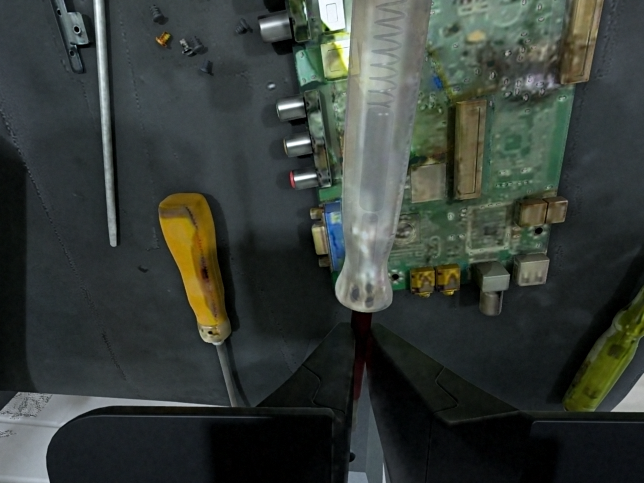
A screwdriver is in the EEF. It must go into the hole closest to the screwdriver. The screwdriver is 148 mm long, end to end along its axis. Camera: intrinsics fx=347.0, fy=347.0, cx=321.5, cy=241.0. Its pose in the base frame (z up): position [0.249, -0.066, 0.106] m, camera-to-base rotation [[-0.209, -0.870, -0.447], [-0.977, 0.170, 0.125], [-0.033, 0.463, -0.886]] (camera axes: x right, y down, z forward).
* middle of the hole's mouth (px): [347, 455]
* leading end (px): [350, 432]
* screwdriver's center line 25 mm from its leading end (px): [354, 391]
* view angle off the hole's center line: 32°
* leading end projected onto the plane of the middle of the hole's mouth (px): [356, 454]
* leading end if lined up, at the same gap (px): [341, 433]

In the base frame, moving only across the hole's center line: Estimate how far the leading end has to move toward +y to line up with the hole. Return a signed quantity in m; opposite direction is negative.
0.0034

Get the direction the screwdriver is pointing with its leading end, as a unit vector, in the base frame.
[-0.97, 0.22, -0.09]

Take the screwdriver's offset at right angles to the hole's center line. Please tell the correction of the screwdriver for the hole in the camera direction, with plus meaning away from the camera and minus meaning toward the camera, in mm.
+0.8 mm

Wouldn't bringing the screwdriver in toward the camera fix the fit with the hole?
No

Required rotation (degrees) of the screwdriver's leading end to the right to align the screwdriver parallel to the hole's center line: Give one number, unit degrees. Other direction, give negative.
11

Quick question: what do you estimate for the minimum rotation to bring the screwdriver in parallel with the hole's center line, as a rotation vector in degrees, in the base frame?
[0, 5, 13]

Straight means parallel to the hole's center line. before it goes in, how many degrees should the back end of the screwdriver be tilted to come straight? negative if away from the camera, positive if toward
-8°

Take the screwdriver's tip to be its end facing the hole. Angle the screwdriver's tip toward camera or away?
toward

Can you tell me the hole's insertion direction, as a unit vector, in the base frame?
[-1.00, 0.00, 0.00]
